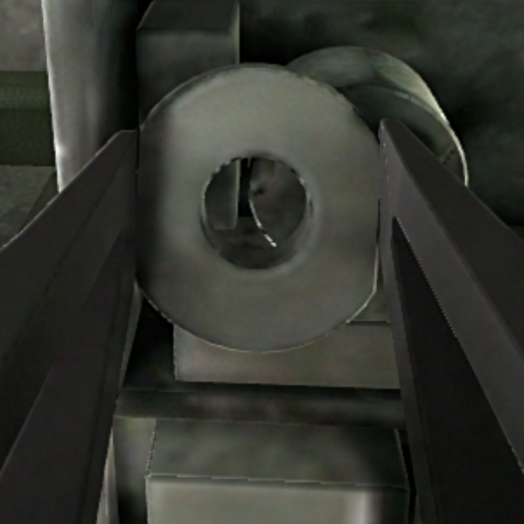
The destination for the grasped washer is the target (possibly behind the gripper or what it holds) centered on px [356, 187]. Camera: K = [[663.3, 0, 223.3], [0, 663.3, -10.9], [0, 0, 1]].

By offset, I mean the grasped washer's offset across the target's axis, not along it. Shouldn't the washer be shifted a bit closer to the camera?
No
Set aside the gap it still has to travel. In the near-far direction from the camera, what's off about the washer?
It's too near the camera.
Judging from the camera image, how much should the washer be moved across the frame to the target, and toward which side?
18.0 mm toward the right
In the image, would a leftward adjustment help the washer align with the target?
No
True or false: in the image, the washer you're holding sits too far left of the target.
True
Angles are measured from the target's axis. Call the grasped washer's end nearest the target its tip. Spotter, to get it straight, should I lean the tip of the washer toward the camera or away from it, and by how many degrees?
Toward the camera, 15°
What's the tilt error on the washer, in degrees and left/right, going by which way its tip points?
2° left
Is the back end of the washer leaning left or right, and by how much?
Right, 2°
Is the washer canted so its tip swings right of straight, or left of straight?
Left
